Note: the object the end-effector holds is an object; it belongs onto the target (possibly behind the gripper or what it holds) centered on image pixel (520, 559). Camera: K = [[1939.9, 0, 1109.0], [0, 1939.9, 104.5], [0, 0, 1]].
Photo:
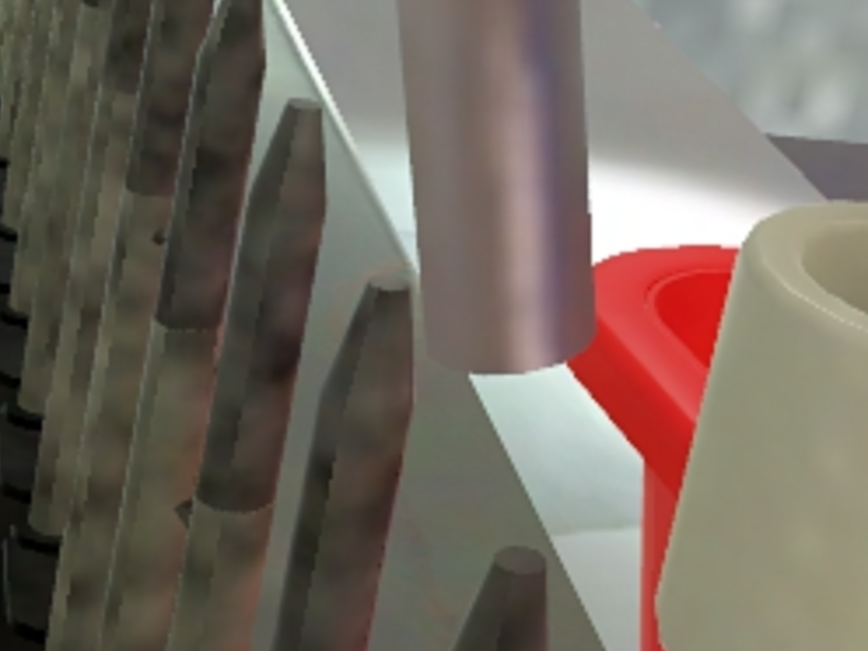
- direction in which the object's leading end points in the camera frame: [-0.04, 0.94, 0.34]

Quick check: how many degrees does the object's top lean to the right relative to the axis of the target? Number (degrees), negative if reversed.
-14
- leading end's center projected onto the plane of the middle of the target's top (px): (466, 551)

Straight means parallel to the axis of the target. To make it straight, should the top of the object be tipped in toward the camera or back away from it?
It should be tipped 3 degrees back away from the camera.

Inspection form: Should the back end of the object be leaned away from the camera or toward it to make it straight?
The back end should be leaned 3° away from the camera.
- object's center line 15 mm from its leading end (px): (498, 147)
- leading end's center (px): (511, 336)
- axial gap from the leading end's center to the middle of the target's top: 18 mm
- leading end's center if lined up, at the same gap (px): (567, 347)
